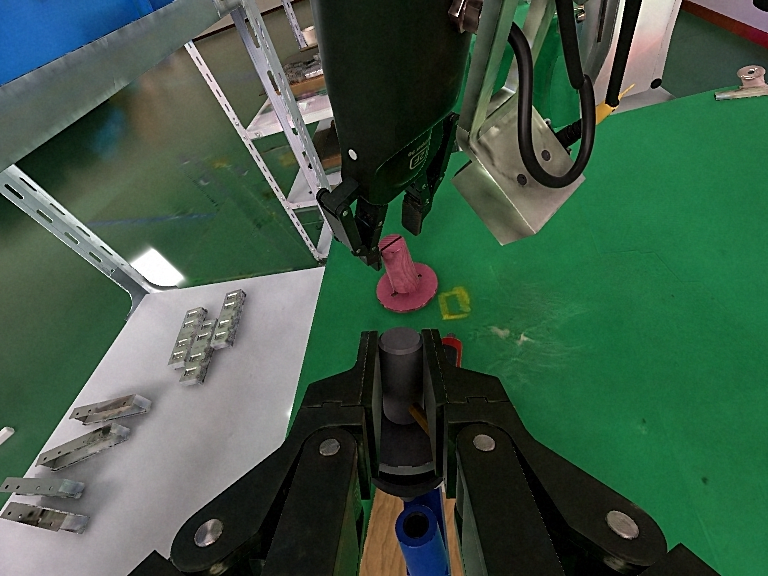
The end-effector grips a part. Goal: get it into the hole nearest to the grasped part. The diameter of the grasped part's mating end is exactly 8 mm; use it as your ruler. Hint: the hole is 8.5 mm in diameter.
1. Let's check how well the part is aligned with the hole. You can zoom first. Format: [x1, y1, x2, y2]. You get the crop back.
[360, 400, 500, 540]
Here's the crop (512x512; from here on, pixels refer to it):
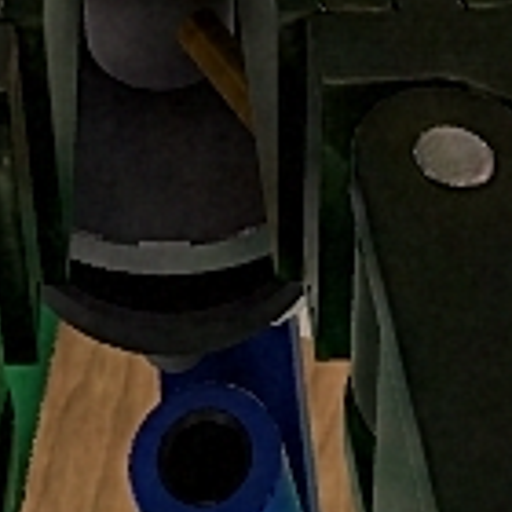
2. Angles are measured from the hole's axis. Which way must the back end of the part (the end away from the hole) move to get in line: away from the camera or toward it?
Away from the camera
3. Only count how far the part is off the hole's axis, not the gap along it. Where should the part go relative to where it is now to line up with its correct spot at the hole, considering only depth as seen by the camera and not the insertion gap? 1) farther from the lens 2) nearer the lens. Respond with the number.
2
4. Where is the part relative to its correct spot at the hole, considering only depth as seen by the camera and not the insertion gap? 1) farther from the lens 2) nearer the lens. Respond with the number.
1
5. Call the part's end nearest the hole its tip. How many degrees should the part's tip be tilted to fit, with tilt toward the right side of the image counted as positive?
9°
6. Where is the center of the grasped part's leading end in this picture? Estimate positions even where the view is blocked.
[173, 340]
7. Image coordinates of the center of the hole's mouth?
[204, 455]
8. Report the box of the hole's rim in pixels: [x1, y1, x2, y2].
[165, 415, 244, 498]
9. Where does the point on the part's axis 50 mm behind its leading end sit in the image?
[159, 22]
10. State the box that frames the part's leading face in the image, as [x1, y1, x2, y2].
[138, 306, 208, 377]
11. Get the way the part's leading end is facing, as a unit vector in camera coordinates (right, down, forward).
[0.06, 0.89, 0.46]
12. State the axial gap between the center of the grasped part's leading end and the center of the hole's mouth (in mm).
5.4 mm
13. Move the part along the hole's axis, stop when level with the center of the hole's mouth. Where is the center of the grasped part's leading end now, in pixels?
[184, 373]
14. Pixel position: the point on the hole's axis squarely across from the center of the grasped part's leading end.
[193, 421]
